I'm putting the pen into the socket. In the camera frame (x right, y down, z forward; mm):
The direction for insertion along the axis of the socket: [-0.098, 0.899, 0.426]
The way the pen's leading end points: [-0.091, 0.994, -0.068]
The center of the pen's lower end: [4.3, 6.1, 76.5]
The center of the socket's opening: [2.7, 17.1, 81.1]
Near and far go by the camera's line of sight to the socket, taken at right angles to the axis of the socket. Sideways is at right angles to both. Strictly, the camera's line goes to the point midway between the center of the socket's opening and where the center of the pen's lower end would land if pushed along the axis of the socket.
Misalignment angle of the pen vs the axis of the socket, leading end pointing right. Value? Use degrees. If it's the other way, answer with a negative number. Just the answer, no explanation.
3

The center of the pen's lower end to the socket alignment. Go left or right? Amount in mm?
0.4 mm left

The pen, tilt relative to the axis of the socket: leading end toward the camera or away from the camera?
toward

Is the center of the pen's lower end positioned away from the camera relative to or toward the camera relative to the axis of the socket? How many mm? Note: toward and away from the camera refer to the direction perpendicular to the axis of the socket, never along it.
0.6 mm away
